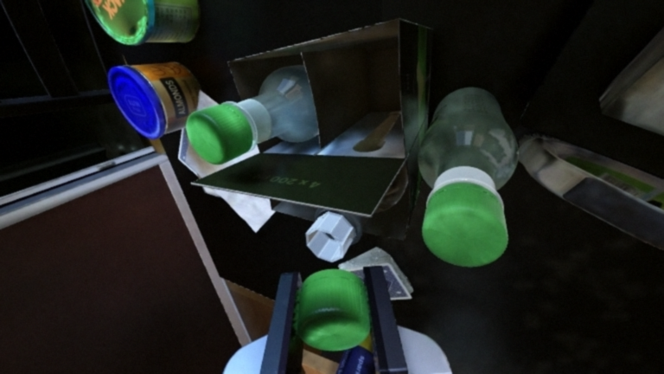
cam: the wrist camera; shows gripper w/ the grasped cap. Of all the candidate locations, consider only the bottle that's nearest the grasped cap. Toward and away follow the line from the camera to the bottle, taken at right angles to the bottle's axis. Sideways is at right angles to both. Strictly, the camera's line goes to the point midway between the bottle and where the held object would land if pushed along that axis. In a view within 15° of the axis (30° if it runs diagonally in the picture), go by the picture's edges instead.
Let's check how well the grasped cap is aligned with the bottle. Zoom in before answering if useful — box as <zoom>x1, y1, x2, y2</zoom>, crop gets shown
<zoom>290, 200, 450, 360</zoom>
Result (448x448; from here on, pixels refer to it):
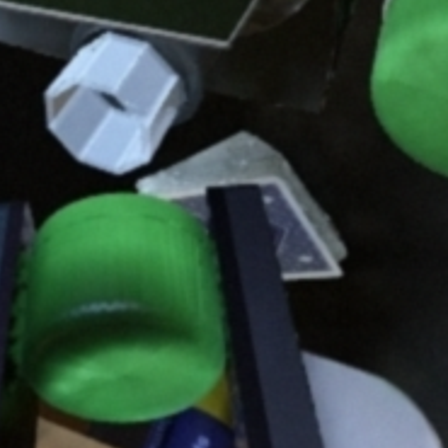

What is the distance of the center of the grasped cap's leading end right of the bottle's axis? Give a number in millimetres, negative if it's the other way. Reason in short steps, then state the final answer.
Leading end at (121, 253), bottle at (95, 127)
Gap along the axis ≈ 16.8 mm
Pushed straight on, it lands at (165, 170)
Its miss has a component of 82.6 px right
Scale that way ≈ 6.15 px/mm
Offset = 82.6 / 6.15 = 13.4 mm
Final answer: 13.4

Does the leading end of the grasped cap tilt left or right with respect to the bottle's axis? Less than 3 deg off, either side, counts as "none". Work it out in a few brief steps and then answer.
Leading end at (121, 253)
10 mm back along its center line: (122, 320)
If it were straight, that would be at (89, 313)
The difference has a component of 31.8 px right
At about 7.82 px/mm, that's 31.8 / 7.82 = 4.1 mm
Its tail end leans asin(4.1 / 10) = 24° that way, so its leading end points left
Final answer: left

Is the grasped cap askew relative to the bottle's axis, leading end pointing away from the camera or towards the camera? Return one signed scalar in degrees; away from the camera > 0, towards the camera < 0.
11

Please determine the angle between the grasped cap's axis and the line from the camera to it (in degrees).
54 deg
